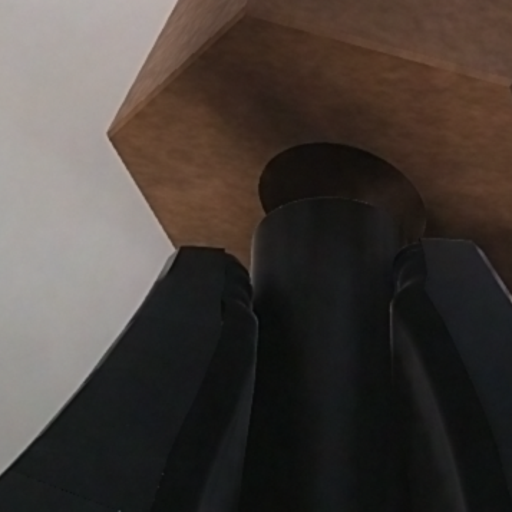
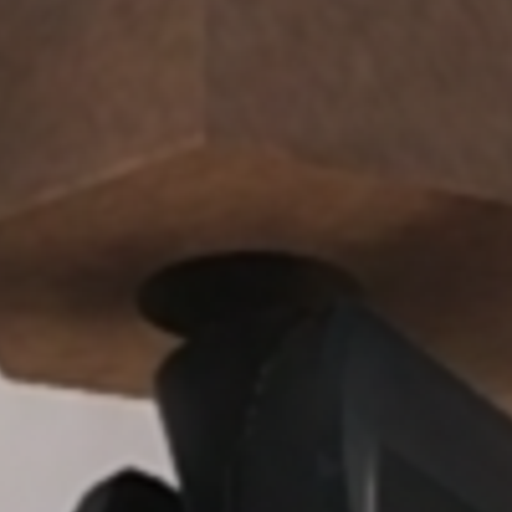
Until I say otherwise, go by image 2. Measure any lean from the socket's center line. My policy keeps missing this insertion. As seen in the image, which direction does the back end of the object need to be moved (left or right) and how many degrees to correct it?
Left, 15 degrees
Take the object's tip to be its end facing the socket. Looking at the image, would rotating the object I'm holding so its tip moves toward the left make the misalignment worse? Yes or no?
Yes
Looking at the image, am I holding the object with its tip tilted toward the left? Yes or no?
Yes
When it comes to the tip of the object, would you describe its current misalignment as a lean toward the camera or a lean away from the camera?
Away
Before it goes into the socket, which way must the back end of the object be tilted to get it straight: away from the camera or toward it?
The back end must be tilted 4° away from the camera.
